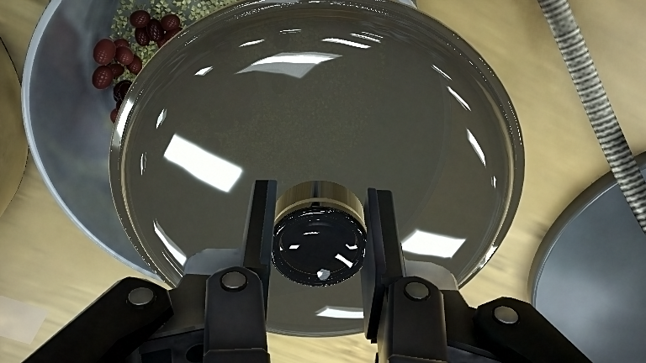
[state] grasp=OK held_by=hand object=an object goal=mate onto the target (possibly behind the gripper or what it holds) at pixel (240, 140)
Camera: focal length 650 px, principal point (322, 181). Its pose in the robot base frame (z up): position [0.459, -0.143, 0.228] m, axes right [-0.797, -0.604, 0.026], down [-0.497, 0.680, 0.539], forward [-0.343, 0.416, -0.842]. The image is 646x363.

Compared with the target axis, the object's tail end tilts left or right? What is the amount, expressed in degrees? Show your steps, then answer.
Leading end at (317, 188)
20 mm back along its center line: (318, 229)
If it were straight, that would be at (319, 228)
The difference has a component of 0.8 px left
At about 3.65 px/mm, that's 0.8 / 3.65 = 0.2 mm
Its tail end leans asin(0.2 / 20) = 1° that way, so its leading end points right
Final answer: left, 1 deg
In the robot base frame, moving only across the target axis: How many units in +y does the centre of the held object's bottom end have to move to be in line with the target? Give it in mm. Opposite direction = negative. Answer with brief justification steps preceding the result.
Move right ≈ -23.5 mm, along [-0.85, -0.53, 0.00]
Move away from the camera ≈ -12.5 mm, along [-0.53, 0.85, 0.00]
y: -23.5 × -0.53 + -12.5 × 0.85 = 1.8 mm
Final answer: 1.8
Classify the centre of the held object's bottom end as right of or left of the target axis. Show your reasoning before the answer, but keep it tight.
Leading end at (317, 188), target at (240, 140)
Gap along the axis ≈ 4.6 mm
Pushed straight on, it lands at (317, 180)
Its miss has a component of 78.9 px right
Scale that way ≈ 3.36 px/mm
Offset = 78.9 / 3.36 = 23.5 mm
Final answer: right
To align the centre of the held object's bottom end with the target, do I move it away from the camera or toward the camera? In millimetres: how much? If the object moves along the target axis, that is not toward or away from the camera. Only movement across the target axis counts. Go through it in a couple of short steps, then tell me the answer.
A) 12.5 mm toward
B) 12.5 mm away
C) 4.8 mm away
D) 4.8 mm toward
Leading end at (317, 188), target at (240, 140)
Gap along the axis ≈ 4.6 mm
Pushed straight on, it lands at (317, 180)
Its miss has a component of 35.8 px away from the camera
Scale that way ≈ 2.87 px/mm
Offset = 35.8 / 2.87 = 12.5 mm
Final answer: A
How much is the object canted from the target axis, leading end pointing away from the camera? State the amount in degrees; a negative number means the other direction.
-1
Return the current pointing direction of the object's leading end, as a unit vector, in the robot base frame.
[0.00, -0.02, -1.00]
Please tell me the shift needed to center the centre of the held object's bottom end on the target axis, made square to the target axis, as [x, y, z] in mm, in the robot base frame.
[26.5, 2.0, 0.0]
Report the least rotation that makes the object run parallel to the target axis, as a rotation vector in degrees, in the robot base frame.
[1, 0, 0]
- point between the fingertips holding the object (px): (318, 213)
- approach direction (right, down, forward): [-0.03, -0.54, 0.84]
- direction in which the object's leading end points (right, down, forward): [-0.01, -0.55, 0.83]
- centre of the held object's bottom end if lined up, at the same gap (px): (239, 148)
